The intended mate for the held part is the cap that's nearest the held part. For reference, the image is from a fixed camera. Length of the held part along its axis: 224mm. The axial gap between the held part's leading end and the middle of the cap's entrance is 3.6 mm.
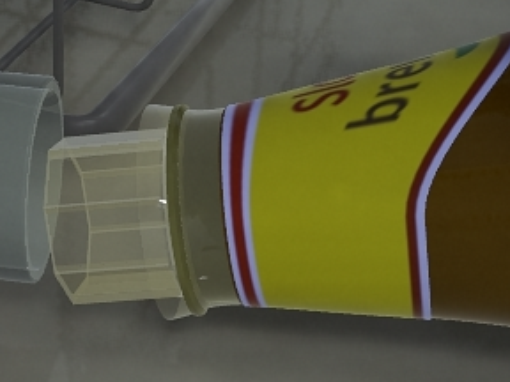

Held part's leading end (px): [68, 220]
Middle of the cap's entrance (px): [45, 181]
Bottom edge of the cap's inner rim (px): [37, 271]
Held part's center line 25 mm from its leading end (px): [225, 207]
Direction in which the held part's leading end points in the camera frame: [-0.99, 0.07, 0.13]
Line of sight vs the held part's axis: 74°
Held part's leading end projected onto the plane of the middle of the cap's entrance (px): [46, 218]
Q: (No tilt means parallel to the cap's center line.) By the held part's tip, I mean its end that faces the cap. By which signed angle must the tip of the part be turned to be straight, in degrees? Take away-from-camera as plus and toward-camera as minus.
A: -7°
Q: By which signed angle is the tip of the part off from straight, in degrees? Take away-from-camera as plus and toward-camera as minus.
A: +7°
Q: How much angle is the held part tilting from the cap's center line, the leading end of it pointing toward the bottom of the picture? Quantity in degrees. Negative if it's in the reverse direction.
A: +11
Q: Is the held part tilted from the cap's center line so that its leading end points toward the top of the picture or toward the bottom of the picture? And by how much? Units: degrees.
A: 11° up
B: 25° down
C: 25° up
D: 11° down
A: D
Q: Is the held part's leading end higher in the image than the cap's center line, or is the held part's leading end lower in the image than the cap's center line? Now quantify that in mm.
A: Lower, 6 mm
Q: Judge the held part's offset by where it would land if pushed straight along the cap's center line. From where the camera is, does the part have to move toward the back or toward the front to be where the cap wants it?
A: front
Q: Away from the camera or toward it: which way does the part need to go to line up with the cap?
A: toward
